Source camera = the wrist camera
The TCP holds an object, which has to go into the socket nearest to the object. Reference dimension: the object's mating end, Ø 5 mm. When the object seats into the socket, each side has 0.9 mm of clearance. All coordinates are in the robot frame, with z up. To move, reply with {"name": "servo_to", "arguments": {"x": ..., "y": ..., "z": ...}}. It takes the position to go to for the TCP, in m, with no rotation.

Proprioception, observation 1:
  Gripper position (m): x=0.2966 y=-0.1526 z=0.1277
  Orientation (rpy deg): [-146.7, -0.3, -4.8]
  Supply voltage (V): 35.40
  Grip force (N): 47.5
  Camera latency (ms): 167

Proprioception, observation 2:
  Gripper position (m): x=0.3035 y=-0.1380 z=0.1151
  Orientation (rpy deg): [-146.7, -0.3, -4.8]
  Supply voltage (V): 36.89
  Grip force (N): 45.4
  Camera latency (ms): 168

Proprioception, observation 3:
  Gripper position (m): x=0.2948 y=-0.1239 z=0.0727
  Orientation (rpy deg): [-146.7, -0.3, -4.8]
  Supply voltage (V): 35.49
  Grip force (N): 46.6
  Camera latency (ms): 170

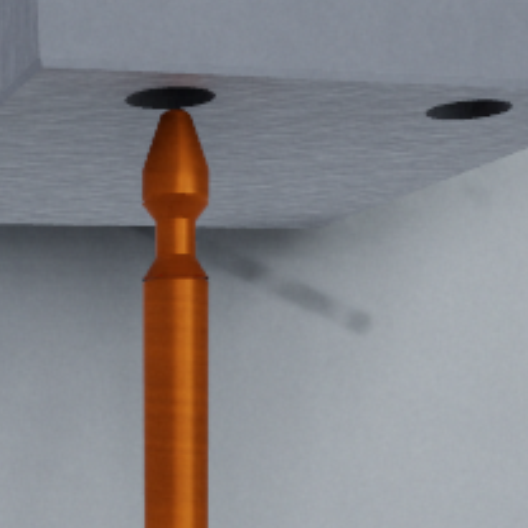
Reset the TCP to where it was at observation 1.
{"name": "servo_to", "arguments": {"x": 0.2966, "y": -0.1526, "z": 0.1277}}

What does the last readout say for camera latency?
170 ms

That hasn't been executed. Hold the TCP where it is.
{"name": "servo_to", "arguments": {"x": 0.2948, "y": -0.1239, "z": 0.0727}}
